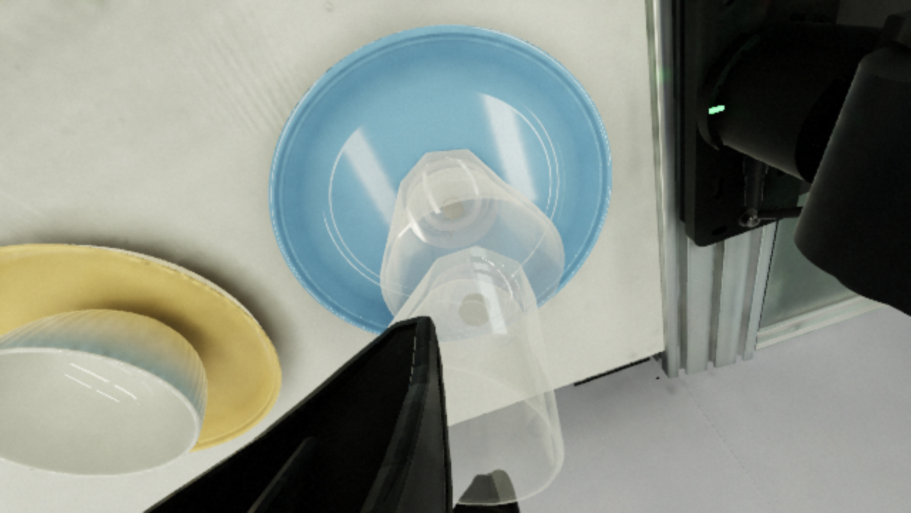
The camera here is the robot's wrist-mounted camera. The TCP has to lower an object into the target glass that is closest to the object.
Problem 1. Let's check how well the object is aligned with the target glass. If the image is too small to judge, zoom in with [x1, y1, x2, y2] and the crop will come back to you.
[260, 120, 640, 500]
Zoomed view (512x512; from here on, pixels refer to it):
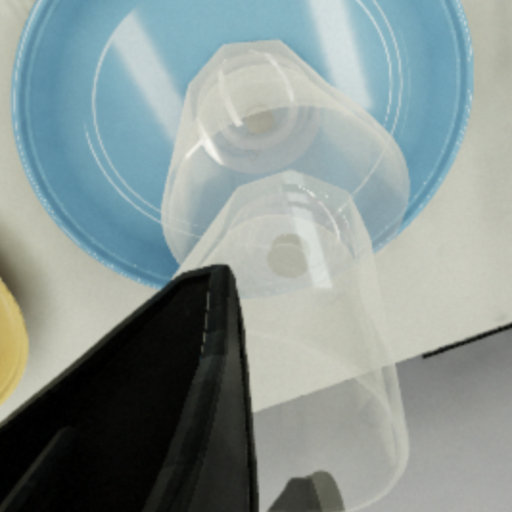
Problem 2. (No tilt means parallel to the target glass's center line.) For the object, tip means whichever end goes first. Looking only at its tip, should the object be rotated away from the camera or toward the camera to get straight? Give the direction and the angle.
Toward the camera, 8.0°
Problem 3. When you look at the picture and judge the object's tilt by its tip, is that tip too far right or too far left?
The tip is too far right.
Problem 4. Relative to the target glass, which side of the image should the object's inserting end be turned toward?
Left
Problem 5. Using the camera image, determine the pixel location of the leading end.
(294, 232)
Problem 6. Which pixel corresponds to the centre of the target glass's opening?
(288, 214)
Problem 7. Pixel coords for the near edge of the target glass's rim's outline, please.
(256, 113)
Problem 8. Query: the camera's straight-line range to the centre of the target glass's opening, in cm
16.6 cm
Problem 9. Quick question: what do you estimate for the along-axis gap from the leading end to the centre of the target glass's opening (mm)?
8.0
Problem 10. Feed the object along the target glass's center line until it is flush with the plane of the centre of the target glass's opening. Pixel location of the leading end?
(289, 217)
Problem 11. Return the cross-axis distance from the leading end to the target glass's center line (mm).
1.0
